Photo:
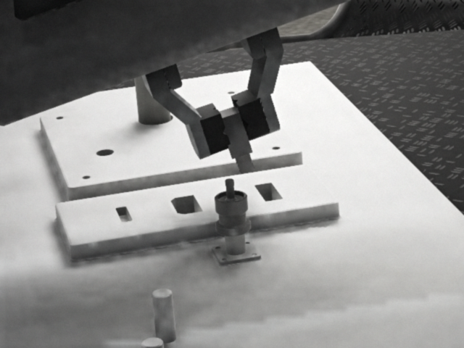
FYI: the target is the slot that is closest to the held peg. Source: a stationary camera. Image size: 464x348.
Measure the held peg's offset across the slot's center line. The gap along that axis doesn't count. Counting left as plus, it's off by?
9 mm

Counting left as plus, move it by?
-9 mm

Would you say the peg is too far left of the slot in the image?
Yes

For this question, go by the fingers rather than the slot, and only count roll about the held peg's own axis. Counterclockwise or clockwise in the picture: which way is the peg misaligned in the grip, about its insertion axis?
clockwise

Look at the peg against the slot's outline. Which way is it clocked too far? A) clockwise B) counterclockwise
A

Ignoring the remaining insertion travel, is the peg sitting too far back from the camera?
No.

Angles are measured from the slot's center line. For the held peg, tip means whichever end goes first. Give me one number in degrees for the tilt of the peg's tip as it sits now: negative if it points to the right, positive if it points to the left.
-12°

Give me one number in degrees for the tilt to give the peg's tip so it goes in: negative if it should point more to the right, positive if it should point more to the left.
+12°

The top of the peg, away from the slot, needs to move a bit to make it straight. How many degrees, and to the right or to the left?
12° to the right
